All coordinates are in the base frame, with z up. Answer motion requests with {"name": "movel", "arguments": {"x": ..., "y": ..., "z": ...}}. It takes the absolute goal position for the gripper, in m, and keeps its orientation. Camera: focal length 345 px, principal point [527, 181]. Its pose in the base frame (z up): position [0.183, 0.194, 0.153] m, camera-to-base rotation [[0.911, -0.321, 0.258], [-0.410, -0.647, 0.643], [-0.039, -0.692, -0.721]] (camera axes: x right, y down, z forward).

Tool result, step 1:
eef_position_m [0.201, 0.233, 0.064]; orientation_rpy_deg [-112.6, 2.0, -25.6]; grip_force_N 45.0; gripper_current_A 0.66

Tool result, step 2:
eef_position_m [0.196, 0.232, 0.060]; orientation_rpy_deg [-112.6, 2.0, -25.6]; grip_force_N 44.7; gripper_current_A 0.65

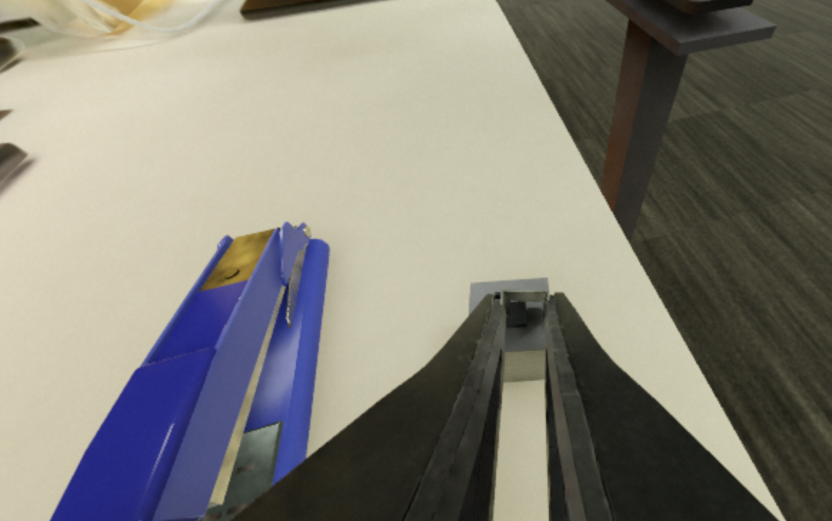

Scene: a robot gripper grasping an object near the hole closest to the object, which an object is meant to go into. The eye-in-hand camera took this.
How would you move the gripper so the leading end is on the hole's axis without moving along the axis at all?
{"name": "movel", "arguments": {"x": 0.188, "y": 0.235, "z": 0.060}}

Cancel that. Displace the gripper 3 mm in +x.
{"name": "movel", "arguments": {"x": 0.199, "y": 0.232, "z": 0.060}}

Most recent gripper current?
0.65 A
